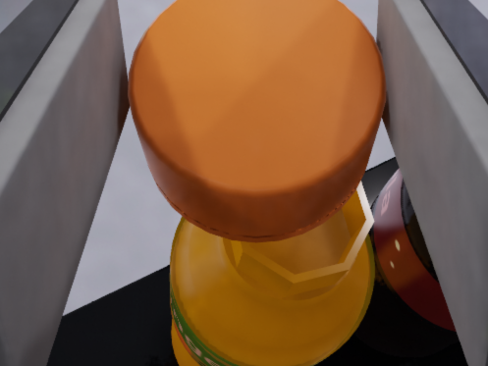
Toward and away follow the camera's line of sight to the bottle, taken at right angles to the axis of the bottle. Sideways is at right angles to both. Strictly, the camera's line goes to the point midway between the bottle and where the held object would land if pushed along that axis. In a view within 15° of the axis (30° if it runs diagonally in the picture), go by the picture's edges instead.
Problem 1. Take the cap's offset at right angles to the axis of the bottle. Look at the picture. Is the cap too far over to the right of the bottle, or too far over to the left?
left
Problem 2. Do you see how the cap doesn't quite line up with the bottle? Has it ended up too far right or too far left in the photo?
It's ended up too far left.
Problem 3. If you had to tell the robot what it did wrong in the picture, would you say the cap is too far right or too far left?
I'd say it's too far left.
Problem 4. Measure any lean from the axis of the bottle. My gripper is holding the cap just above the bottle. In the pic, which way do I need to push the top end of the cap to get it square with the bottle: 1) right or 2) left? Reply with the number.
1
